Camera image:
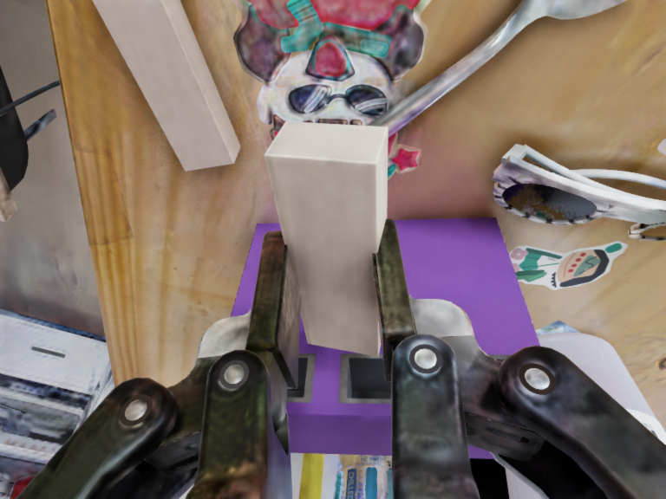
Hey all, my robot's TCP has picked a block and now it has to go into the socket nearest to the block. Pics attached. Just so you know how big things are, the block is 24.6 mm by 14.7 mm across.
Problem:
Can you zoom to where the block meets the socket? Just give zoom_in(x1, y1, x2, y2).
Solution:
zoom_in(150, 99, 550, 499)
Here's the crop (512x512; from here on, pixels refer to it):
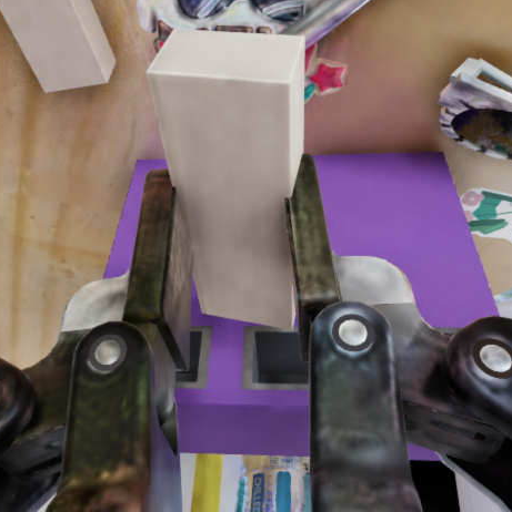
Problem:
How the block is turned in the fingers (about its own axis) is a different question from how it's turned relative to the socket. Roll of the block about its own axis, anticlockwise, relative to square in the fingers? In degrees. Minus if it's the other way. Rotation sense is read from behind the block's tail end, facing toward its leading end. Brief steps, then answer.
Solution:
Across its leading end, its midline runs from (209, 291) to (297, 306)
Square in the fingers, that would run from (207, 301) to (297, 296)
So it's rolled about 15° clockwise
=> -15
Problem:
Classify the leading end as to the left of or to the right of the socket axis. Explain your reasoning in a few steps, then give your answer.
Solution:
Leading end at (252, 298), socket at (297, 356)
Gap along the axis ≈ 26.3 mm
Pushed straight in, it lands at (257, 348)
Its miss has a component of 39.4 px to the left
Scale that way ≈ 3.32 px/mm
Offset = 39.4 / 3.32 = 11.9 mm
=> Left
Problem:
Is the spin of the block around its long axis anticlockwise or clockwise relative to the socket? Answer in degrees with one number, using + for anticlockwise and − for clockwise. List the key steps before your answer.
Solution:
Across its leading end, its midline runs from (209, 291) to (297, 306)
Matched to the socket, that would run from (207, 298) to (298, 298)
So it's rolled about 11° clockwise
=> -11
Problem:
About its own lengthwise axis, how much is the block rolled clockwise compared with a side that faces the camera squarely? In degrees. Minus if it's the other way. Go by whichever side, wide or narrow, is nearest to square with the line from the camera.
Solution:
18
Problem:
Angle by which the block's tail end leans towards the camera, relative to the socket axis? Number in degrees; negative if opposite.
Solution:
1
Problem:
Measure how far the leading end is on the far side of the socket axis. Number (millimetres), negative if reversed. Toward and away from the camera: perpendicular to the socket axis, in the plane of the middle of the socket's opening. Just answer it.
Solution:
3.4
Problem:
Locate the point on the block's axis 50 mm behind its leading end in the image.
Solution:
(238, 161)
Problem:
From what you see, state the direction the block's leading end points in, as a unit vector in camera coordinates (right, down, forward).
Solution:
[0.08, 0.70, 0.71]
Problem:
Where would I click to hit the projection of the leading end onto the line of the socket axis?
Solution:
(297, 307)
